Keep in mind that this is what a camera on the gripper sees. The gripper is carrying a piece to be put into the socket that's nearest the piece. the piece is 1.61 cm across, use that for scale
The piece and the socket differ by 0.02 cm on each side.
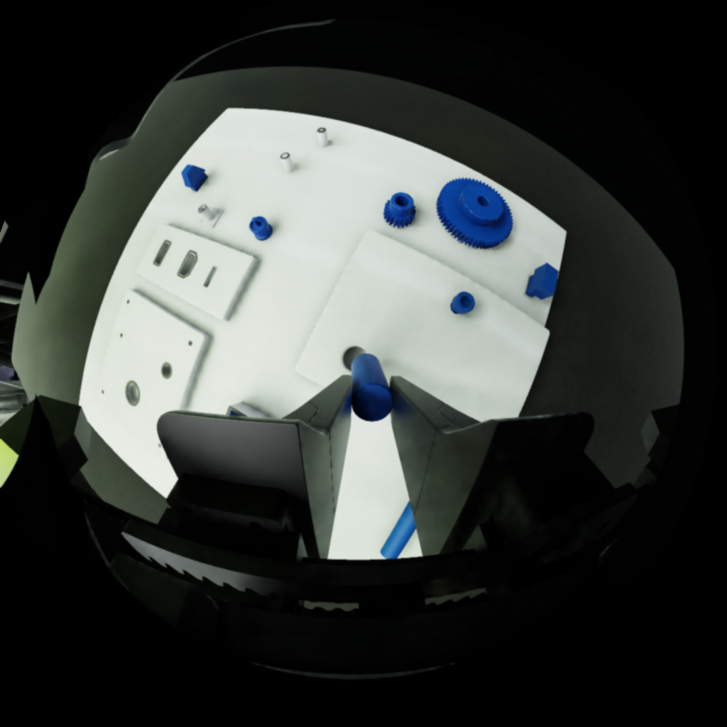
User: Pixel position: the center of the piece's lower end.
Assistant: (365, 367)
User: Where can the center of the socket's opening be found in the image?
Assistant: (355, 358)
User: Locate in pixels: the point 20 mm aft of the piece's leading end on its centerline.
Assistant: (368, 378)
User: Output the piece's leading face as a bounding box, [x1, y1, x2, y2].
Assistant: [351, 353, 380, 381]
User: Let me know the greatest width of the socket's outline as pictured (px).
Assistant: 28
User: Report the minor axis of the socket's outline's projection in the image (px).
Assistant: 27
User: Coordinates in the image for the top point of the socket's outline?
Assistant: (355, 344)
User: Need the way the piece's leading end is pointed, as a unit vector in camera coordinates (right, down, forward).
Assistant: [-0.05, -0.27, 0.96]
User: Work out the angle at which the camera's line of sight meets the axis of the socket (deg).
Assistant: 1.9
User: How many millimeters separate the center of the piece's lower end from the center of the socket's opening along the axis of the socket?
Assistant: Unclear when looking along the axis: about 5 to 22 mm. A side view would help.
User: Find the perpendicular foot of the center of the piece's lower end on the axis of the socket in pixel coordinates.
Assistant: (354, 358)
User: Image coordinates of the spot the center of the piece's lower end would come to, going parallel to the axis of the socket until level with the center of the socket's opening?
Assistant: (365, 366)
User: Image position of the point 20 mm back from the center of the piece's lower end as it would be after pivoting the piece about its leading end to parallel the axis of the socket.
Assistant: (366, 367)
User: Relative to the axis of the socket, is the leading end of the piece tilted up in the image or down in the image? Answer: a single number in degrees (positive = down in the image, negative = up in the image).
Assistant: -15.4
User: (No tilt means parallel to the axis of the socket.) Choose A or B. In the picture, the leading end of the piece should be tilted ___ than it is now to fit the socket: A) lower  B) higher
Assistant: A
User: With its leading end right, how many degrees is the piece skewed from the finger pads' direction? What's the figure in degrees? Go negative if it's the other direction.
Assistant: -0.8
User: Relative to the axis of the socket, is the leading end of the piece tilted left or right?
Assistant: Left
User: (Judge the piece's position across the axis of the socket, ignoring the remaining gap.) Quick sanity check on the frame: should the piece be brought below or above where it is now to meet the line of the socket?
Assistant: Above
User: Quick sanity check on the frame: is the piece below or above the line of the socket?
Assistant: Below
